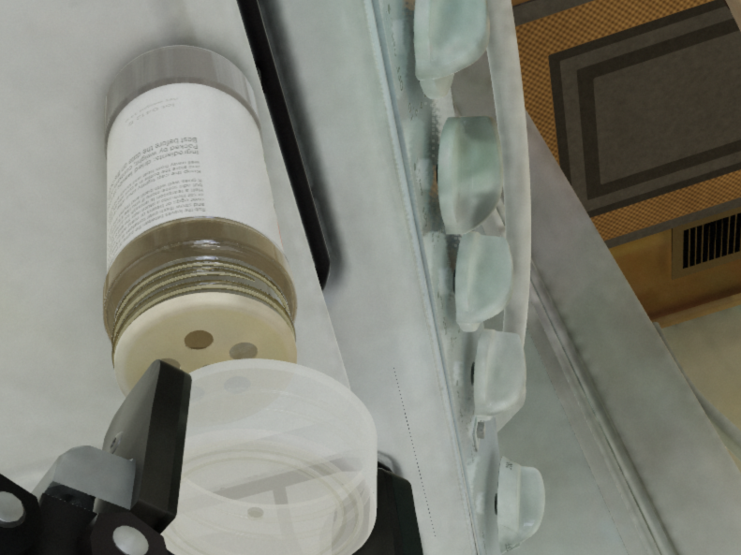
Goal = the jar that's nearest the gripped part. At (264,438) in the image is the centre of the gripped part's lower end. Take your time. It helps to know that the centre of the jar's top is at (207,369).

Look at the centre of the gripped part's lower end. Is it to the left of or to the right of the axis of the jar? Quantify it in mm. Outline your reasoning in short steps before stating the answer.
Leading end at (264,438), jar at (207,369)
Gap along the axis ≈ 25.7 mm
Pushed straight on, it lands at (250,346)
Its miss has a component of 45.6 px right
Scale that way ≈ 4.68 px/mm
Offset = 45.6 / 4.68 = 9.7 mm
Answer: 9.7 mm right

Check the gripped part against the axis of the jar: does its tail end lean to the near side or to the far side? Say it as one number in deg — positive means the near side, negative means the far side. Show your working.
If it were straight, the gripped part would be seen about 50° from end-on
It's seen about 50° from end-on
Its tail end leans 50 - 50 = 0°
Answer: 0

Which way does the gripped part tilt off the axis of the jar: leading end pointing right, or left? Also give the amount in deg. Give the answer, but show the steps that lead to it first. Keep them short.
Leading end at (264,438)
10 mm back along its center line: (259,479)
If it were straight, that would be at (270,479)
The difference has a component of 10.6 px left
At about 5.38 px/mm, that's 10.6 / 5.38 = 2.0 mm
Its tail end leans asin(2.0 / 10) = 12° that way, so its leading end points right
Answer: 12 degrees right

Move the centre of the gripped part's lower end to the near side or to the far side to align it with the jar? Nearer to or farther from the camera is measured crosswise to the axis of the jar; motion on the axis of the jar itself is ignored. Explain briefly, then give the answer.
Leading end at (264,438), jar at (207,369)
Gap along the axis ≈ 25.7 mm
Pushed straight on, it lands at (250,346)
Its miss has a component of 17.7 px to the near side
Scale that way ≈ 3.28 px/mm
Offset = 17.7 / 3.28 = 5.4 mm
Answer: Far side
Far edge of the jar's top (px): (216,429)
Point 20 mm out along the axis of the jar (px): (214,440)
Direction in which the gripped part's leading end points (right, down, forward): [0.05, -0.67, 0.74]
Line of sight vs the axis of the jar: 46 degrees
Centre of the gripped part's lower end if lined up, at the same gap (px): (216,462)
